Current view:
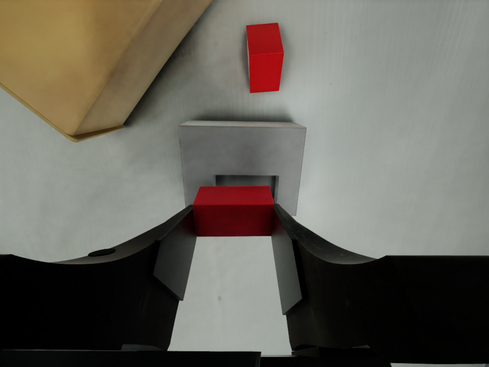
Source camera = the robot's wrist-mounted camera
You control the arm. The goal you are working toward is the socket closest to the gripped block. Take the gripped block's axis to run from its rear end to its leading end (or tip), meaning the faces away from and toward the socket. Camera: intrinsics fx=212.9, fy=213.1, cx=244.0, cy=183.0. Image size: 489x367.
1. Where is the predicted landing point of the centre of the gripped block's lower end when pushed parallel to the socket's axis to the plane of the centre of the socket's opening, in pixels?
(235, 190)

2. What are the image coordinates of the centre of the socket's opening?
(245, 191)

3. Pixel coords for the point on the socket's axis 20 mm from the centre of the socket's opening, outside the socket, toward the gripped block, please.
(246, 201)

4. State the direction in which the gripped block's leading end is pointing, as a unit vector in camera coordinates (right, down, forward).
[-0.01, -0.45, 0.90]

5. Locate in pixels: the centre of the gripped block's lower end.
(235, 200)

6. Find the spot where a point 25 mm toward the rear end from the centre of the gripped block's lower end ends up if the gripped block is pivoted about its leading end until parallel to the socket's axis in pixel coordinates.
(233, 218)

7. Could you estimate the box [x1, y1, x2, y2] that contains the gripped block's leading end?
[199, 185, 269, 215]

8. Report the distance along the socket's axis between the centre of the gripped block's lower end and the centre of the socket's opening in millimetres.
19 mm

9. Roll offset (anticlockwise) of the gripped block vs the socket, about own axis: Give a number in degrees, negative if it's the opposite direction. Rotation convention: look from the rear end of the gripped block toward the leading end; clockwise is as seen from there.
1

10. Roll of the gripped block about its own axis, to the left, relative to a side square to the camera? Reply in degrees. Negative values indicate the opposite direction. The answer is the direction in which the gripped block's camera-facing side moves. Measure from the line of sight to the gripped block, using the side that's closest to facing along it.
5

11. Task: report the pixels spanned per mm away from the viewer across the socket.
1.1
